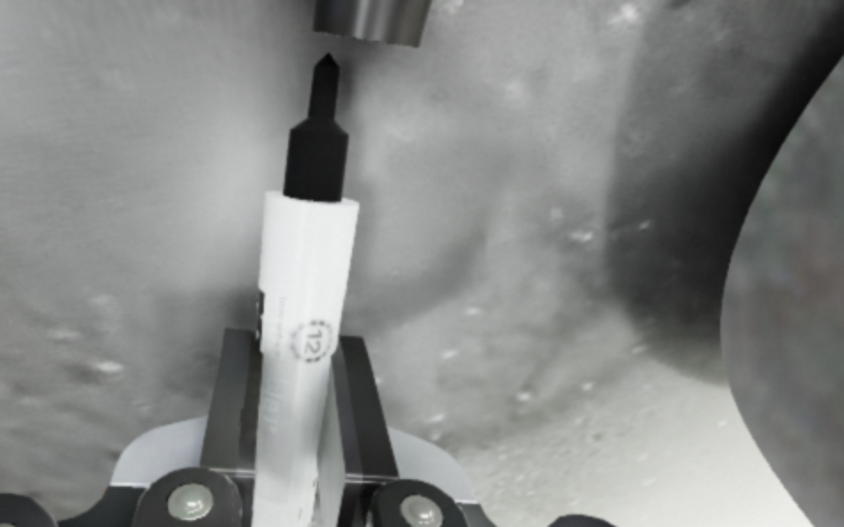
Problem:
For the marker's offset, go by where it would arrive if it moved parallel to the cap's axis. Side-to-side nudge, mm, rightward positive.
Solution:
5 mm

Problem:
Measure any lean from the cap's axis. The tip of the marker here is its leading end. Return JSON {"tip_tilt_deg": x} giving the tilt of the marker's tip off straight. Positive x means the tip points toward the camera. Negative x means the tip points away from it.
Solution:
{"tip_tilt_deg": -10}

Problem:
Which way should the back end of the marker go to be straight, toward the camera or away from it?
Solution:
Away from the camera, by 10°.

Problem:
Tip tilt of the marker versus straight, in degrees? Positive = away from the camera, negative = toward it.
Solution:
+10°

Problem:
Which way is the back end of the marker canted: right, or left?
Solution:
It's canted right.
